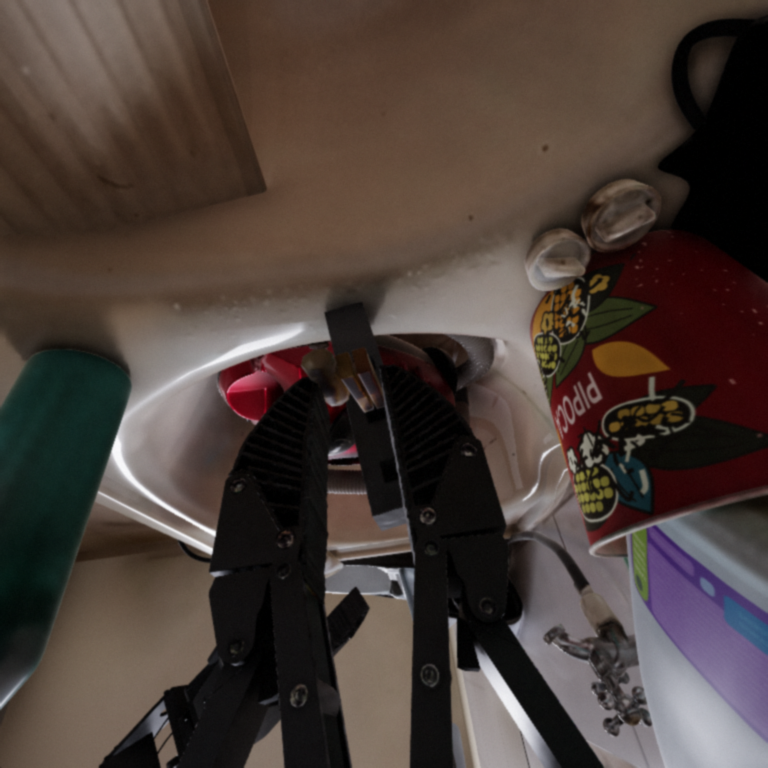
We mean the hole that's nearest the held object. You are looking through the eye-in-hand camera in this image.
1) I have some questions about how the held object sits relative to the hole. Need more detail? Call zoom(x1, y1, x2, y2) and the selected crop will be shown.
zoom(300, 310, 430, 440)
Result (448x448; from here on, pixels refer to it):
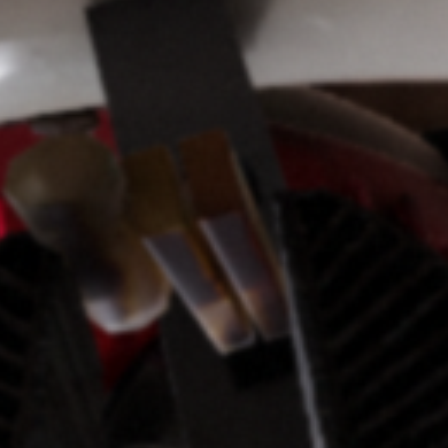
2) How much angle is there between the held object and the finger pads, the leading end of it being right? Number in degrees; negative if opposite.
4
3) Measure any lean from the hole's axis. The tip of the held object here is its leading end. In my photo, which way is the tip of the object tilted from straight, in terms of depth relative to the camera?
Away from the camera
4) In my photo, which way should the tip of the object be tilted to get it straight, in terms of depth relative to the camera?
Toward the camera
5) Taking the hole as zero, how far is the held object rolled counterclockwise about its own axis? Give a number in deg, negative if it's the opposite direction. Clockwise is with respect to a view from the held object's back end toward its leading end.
-2
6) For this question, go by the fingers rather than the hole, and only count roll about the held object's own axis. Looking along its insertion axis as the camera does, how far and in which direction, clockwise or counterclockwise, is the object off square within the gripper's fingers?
It's 7° counterclockwise off square in the fingers.
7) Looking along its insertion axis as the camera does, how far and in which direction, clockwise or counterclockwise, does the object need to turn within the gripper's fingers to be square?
It needs to turn 7° clockwise in the fingers.
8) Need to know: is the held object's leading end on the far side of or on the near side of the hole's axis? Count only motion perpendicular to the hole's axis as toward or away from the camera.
near side
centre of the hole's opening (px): (266, 349)
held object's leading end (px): (252, 312)
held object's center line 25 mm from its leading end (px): (225, 260)
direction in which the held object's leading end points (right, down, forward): [0.11, 0.31, 0.94]
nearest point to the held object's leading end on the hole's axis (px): (249, 300)
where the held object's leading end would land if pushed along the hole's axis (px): (268, 360)
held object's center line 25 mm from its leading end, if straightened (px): (216, 210)
